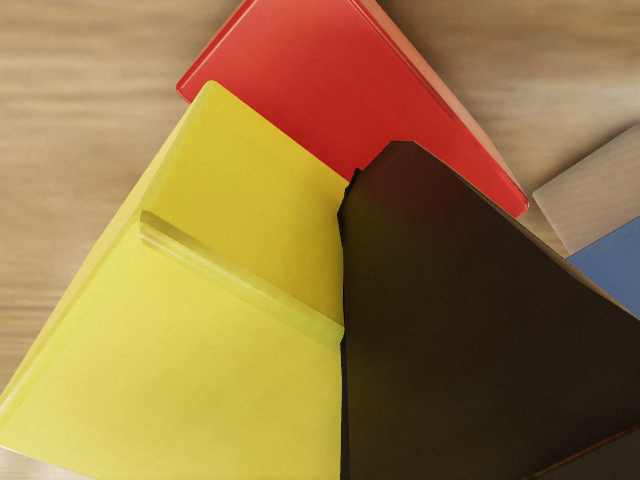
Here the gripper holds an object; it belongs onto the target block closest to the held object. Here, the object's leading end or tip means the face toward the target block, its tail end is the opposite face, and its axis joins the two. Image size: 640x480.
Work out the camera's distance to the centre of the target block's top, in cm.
8.5 cm
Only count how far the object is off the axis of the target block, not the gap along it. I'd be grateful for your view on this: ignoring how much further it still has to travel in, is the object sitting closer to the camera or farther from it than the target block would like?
farther
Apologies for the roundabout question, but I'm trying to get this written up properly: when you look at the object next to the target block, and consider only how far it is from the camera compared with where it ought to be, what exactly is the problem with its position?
It's too far from the camera
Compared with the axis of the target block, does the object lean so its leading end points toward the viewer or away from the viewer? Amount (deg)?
away, 0.6°
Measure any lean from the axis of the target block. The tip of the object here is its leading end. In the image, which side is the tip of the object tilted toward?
Left
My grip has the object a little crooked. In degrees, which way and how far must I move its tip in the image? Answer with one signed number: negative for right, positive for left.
-1.5°
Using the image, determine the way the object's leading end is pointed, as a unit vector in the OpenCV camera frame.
[-0.01, -0.58, 0.81]
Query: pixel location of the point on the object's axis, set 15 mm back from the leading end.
(340, 372)
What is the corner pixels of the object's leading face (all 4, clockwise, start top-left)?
(211, 73), (545, 325), (408, 414), (92, 247)
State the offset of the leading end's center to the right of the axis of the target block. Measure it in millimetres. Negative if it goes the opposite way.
-6.6
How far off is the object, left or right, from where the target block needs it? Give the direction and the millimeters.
6.6 mm left
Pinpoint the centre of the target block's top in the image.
(366, 154)
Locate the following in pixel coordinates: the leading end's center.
(335, 288)
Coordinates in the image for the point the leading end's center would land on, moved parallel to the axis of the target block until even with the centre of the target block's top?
(333, 199)
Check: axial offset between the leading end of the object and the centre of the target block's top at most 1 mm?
no
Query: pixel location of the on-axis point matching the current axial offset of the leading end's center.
(379, 237)
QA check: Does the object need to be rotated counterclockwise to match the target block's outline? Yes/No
No
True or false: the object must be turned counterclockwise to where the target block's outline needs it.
False
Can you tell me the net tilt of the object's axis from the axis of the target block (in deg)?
1.6°
